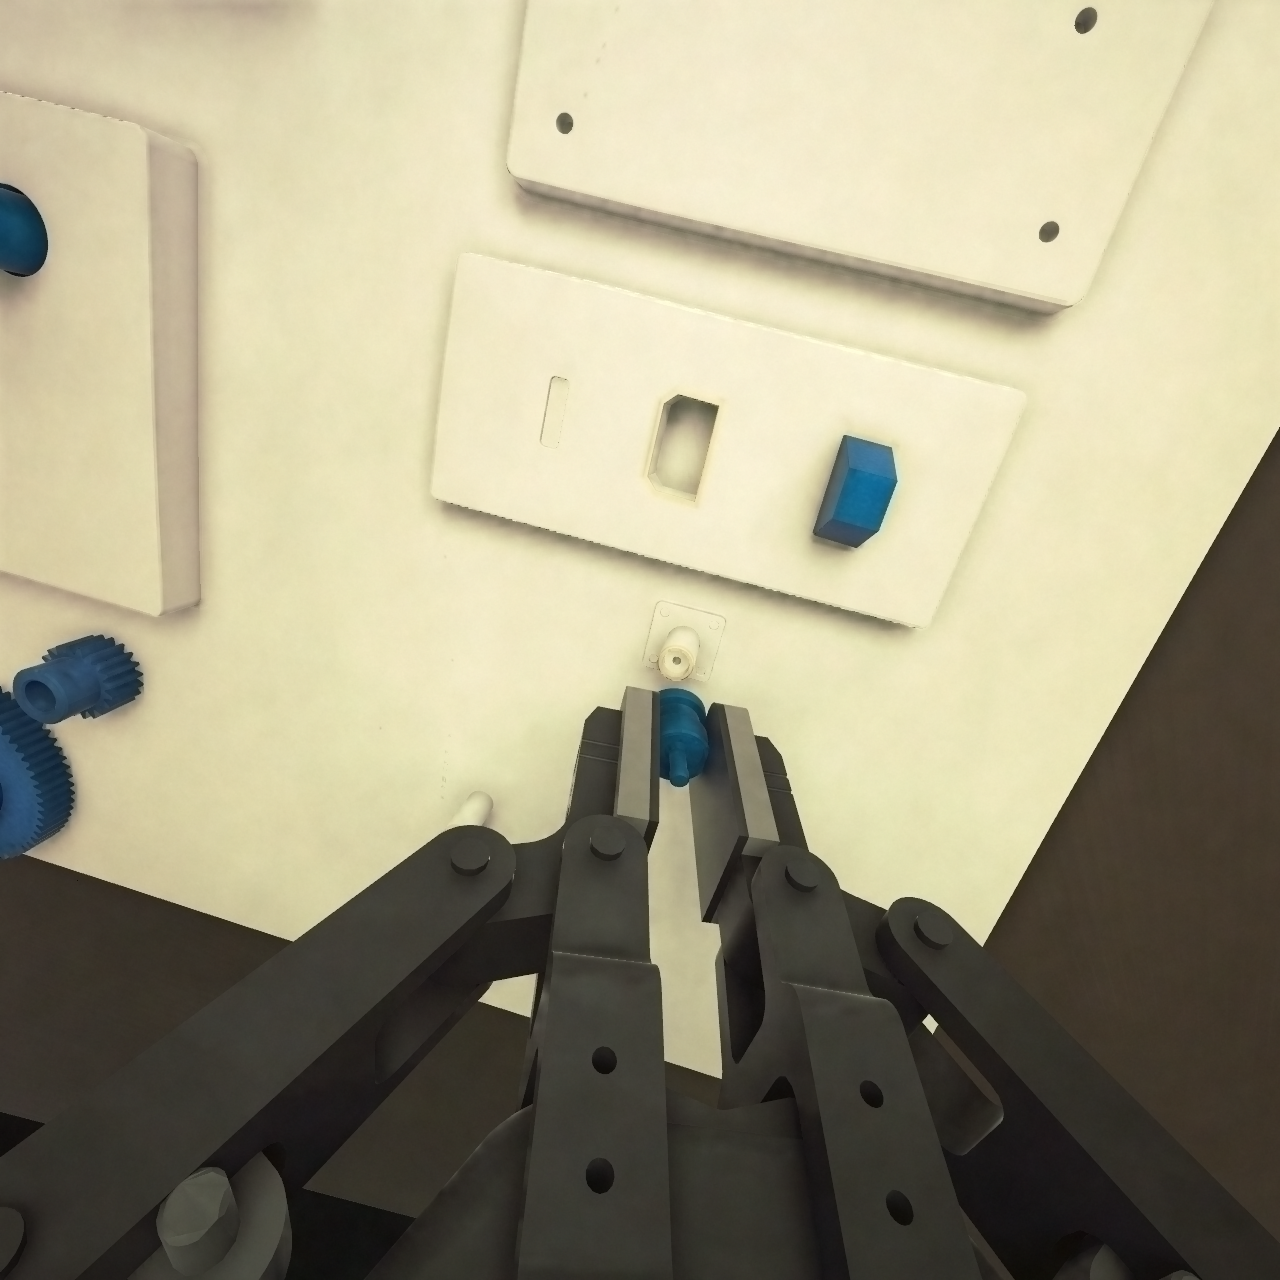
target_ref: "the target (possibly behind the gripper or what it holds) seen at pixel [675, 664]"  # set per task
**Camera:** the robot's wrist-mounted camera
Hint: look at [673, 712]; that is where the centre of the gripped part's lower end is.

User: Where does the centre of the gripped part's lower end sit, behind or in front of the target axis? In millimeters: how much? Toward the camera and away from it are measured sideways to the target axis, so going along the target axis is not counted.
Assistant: 9 mm behind
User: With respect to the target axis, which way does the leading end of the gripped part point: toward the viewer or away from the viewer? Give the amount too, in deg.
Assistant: 10° toward
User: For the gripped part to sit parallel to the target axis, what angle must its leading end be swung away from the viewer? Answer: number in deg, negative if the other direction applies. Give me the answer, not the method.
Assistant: +10
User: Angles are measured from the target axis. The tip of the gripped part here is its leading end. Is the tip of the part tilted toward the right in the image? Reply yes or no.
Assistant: no
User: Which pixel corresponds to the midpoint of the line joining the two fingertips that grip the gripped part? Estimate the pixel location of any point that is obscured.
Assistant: [675, 753]
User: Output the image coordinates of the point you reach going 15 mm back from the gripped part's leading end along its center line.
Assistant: [676, 757]
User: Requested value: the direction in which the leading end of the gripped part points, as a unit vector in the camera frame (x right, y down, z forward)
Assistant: [0.00, -0.50, 0.86]
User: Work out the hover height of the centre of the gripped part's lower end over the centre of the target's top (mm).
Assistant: 4
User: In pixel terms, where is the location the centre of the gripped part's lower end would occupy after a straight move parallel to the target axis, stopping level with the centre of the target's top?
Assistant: [675, 703]
